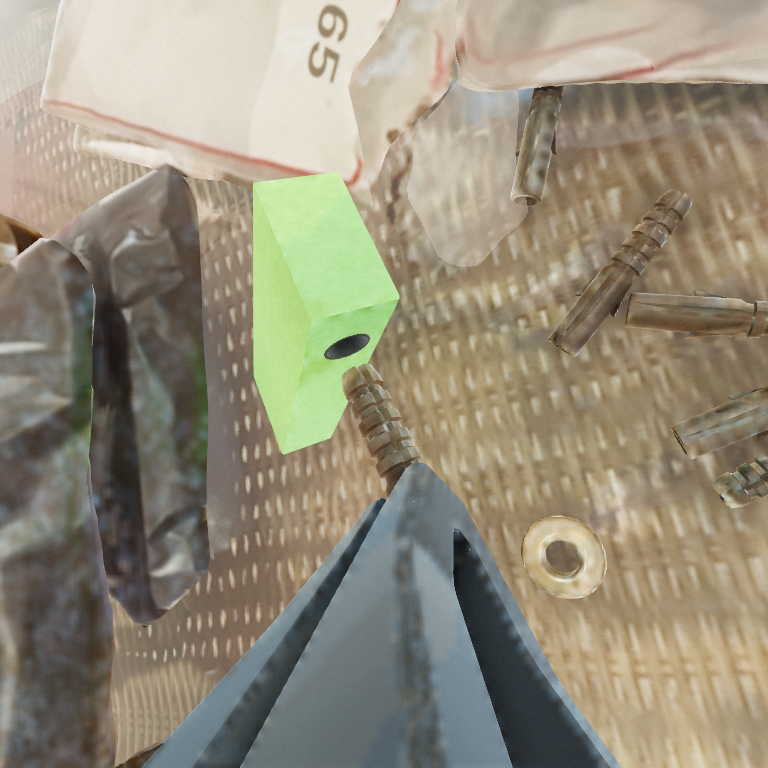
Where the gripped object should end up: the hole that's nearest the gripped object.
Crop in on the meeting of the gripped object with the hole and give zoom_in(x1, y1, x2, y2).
zoom_in(250, 300, 450, 500)
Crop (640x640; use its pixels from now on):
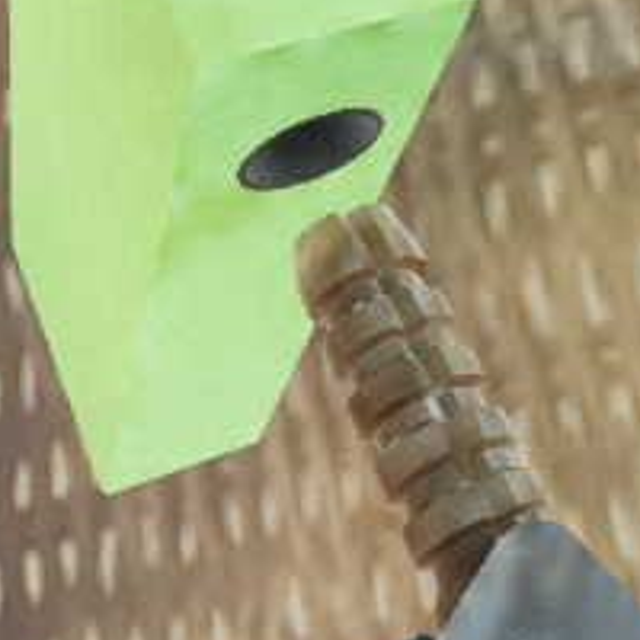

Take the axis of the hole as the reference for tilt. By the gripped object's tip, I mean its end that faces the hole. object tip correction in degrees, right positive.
1.6

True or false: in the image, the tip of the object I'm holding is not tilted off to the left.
False

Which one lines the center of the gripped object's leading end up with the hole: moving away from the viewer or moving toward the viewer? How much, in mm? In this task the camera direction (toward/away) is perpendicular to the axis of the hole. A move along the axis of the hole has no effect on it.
away, 3 mm

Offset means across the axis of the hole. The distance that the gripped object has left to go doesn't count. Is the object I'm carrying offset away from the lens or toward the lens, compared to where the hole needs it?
It's offset toward the lens.

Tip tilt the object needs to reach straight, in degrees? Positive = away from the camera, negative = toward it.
-5.6°

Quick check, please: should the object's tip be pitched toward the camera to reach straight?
Yes
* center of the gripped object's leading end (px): (338, 229)
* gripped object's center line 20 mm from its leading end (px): (459, 485)
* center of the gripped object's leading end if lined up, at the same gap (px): (350, 239)
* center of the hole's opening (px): (311, 150)
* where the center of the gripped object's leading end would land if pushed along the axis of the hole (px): (299, 138)
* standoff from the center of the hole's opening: 7 mm
